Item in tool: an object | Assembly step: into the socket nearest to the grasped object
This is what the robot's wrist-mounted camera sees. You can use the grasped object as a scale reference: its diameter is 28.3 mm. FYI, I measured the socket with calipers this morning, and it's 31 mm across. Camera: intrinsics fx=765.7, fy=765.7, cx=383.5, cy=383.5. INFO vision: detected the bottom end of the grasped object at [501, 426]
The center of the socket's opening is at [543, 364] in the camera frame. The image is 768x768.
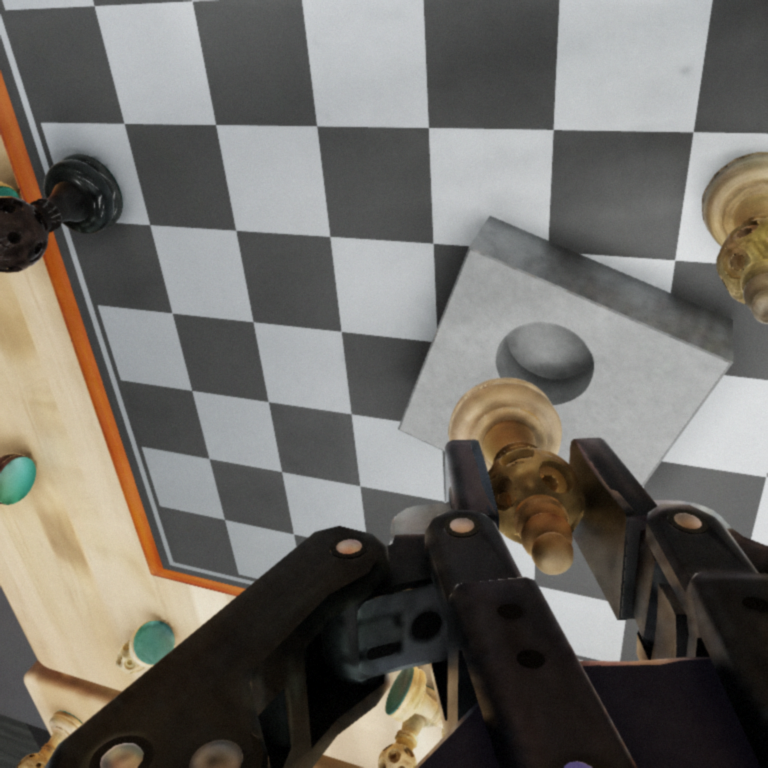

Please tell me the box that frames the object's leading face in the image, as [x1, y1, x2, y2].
[448, 376, 555, 475]
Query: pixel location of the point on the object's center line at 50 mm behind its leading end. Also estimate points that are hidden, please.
[533, 518]
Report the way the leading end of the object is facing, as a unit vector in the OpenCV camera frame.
[0.02, -0.32, 0.95]
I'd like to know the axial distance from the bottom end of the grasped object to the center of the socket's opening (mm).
49.6 mm
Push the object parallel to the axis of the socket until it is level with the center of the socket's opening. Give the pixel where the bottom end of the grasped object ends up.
[537, 335]
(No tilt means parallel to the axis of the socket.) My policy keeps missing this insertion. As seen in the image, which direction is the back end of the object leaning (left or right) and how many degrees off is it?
Right, 15 degrees
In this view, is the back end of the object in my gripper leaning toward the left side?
No
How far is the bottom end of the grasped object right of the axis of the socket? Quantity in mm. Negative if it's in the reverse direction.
-5.0
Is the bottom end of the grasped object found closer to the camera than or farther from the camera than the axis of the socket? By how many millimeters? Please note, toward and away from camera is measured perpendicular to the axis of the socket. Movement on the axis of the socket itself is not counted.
Closer, 9.4 mm
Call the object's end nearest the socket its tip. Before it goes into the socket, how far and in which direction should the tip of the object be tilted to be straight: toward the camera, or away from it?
20° toward the camera
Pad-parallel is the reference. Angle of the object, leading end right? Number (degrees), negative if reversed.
1
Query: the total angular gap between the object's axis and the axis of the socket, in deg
25 degrees
